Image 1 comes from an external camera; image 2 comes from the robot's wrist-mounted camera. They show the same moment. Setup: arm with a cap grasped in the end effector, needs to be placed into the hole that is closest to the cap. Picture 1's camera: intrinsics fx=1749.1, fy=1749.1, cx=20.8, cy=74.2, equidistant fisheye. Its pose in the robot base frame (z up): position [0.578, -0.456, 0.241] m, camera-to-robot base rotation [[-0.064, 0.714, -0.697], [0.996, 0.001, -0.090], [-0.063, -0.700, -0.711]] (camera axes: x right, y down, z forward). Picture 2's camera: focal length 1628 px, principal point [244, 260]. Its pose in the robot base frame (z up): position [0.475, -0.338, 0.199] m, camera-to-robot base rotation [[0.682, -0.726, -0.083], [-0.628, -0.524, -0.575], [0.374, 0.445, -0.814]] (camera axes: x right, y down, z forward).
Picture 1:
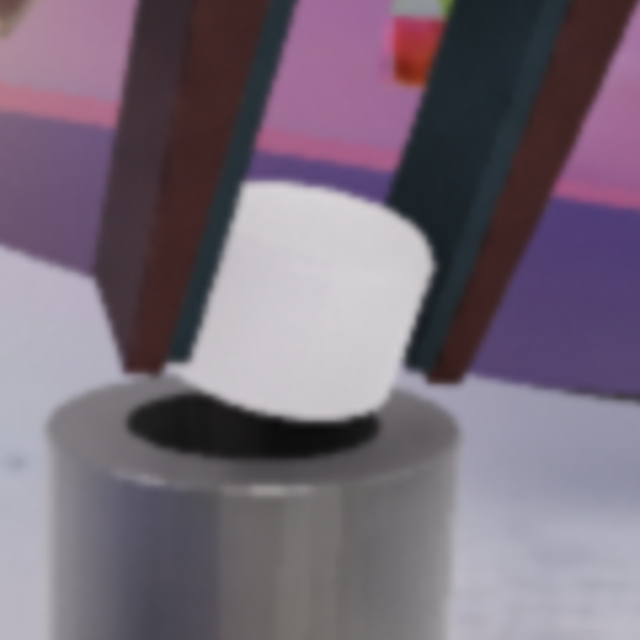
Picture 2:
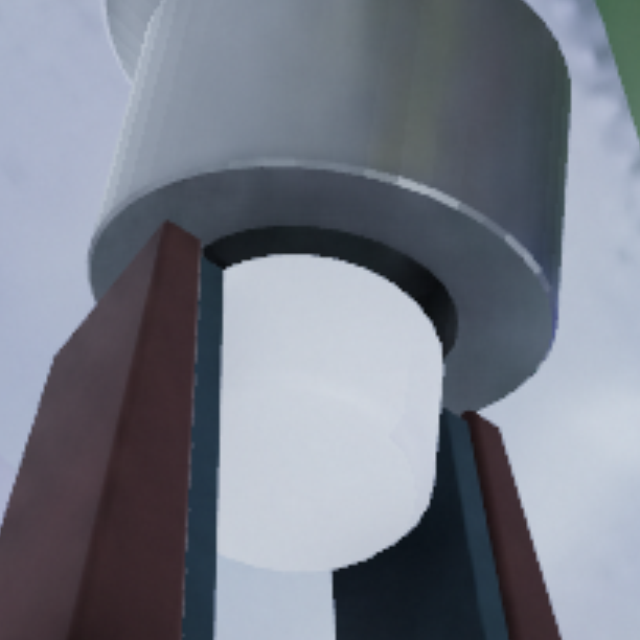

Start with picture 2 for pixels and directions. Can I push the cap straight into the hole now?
Not yet. Swing the cap's rear end 15 degrees away from the viewer, pivoting on its leading end. Move the cap 3 mm away from the viewer. Then push it straight in.

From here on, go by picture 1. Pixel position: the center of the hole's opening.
[253, 422]

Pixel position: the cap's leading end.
[275, 364]

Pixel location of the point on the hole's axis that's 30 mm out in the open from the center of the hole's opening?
[257, 176]

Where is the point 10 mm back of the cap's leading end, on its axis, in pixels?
[293, 287]

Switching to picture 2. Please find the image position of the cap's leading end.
[306, 358]

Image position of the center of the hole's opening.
[317, 312]

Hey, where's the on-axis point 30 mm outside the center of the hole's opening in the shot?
[275, 570]

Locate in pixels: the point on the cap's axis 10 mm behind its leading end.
[295, 428]

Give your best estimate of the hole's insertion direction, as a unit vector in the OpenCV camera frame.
[0.16, -0.81, 0.56]

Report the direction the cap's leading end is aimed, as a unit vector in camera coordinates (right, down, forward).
[0.14, -0.64, 0.75]

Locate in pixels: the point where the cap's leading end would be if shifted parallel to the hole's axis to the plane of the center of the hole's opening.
[316, 297]

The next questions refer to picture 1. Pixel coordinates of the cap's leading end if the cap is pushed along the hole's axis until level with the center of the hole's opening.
[274, 426]

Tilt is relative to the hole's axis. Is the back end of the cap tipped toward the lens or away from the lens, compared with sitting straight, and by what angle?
Toward the lens, 10°

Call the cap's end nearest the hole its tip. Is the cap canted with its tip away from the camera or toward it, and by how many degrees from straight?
Tip away from the camera, 10°
